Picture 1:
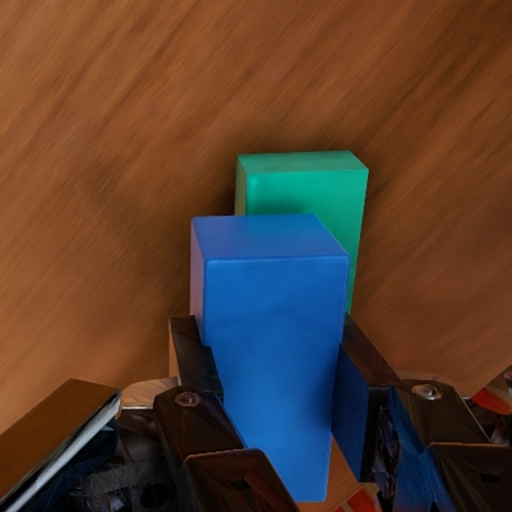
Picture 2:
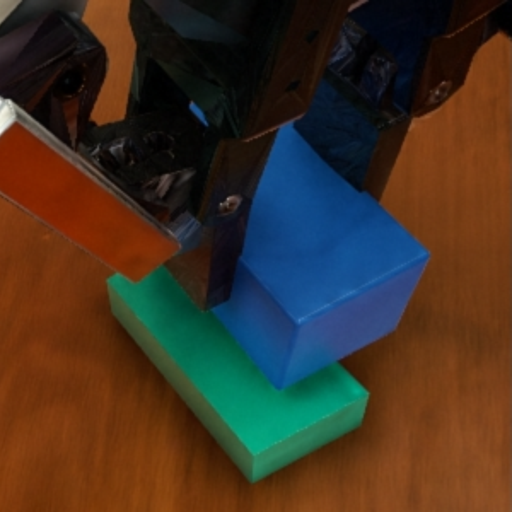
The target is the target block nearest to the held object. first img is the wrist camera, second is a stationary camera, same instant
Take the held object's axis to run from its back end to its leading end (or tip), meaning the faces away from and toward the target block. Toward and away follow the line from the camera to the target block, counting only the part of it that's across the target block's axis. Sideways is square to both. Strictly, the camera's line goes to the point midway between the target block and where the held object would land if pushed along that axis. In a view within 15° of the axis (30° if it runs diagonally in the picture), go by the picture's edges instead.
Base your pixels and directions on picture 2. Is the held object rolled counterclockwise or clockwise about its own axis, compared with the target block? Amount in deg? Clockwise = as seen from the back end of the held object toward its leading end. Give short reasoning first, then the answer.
Across its leading end, its midline runs from (199, 297) to (309, 239)
Matched to the target block, that would run from (199, 298) to (309, 238)
So it's rolled about 1° clockwise
So: clockwise, 1°
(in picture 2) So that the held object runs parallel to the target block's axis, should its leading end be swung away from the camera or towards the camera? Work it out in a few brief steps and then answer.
If it were straight, the held object would be seen about 38° from end-on
It's seen about 34° from end-on
Its back end leans 38 - 34 = 4° towards the camera, so its leading end points away from the camera
So: towards
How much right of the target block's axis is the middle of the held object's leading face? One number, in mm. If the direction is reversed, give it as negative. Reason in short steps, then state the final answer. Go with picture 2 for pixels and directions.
Leading end at (254, 268), target block at (226, 331)
Gap along the axis ≈ 5.2 mm
Pushed straight on, it lands at (253, 281)
Its miss has a component of 24.9 px right
Scale that way ≈ 4.55 px/mm
Offset = 24.9 / 4.55 = 5.5 mm
So: 5.5
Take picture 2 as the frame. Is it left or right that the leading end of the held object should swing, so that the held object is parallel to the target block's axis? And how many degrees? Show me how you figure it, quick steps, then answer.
Leading end at (254, 268)
20 mm back along its center line: (264, 216)
If it were straight, that would be at (258, 211)
The difference has a component of 6.9 px right
At about 5.03 px/mm, that's 6.9 / 5.03 = 1.4 mm
Its back end leans asin(1.4 / 20) = 4° that way, so its leading end points left
So: right, 4°
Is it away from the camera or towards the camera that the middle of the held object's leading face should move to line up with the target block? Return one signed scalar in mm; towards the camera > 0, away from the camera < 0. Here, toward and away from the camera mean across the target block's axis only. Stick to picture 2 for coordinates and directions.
14.4
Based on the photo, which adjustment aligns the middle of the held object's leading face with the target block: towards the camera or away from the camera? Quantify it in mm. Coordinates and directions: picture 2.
towards, 14.4 mm
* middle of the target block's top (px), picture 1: (297, 287)
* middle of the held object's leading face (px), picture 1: (247, 329)
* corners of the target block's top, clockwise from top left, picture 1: (246, 173), (369, 168), (341, 385), (236, 389)
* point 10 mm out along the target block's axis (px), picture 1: (307, 307)
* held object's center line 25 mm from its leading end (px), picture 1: (267, 379)
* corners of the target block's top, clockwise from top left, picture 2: (105, 278), (203, 224), (371, 393), (253, 456)
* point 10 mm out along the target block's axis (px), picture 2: (227, 306)
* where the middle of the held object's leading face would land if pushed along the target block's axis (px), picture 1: (243, 318)
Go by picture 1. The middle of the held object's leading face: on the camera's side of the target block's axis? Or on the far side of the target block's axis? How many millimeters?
far side, 2.6 mm
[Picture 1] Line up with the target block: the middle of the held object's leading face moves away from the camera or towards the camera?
towards
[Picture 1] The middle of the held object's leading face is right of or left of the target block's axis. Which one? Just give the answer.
left
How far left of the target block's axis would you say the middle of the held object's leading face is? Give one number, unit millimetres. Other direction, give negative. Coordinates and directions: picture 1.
15.2
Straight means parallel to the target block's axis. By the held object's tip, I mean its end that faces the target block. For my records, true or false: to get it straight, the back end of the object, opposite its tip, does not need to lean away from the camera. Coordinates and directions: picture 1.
False
